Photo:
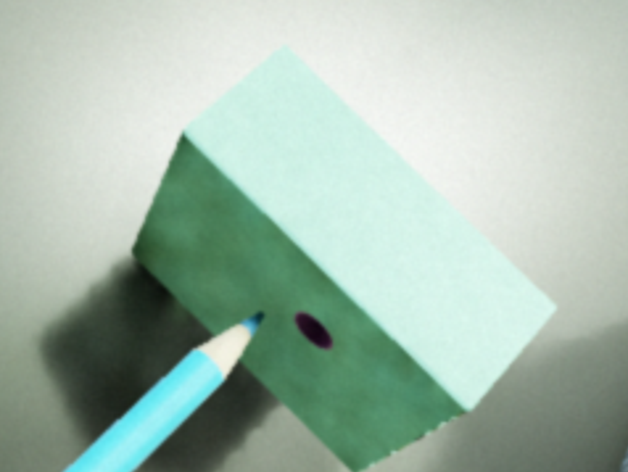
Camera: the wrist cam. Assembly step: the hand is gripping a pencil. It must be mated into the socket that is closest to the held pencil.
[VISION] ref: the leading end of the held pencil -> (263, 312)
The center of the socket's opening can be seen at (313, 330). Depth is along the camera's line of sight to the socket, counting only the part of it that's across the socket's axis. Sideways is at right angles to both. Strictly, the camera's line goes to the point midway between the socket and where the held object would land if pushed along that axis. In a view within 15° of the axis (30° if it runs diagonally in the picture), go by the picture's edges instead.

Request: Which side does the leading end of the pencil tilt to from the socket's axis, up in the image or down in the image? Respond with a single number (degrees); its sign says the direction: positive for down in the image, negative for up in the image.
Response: 0
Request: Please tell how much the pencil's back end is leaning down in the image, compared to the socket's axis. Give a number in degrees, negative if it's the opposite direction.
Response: 0
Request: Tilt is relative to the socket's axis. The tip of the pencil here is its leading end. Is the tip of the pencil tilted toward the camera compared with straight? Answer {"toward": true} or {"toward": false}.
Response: {"toward": false}
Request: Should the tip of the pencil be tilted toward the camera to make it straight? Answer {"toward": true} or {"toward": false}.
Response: {"toward": true}
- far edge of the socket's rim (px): (306, 337)
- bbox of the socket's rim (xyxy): [296, 313, 331, 348]
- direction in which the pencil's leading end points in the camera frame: [0.63, -0.60, 0.49]
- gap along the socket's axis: 3.5 mm
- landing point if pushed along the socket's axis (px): (276, 300)
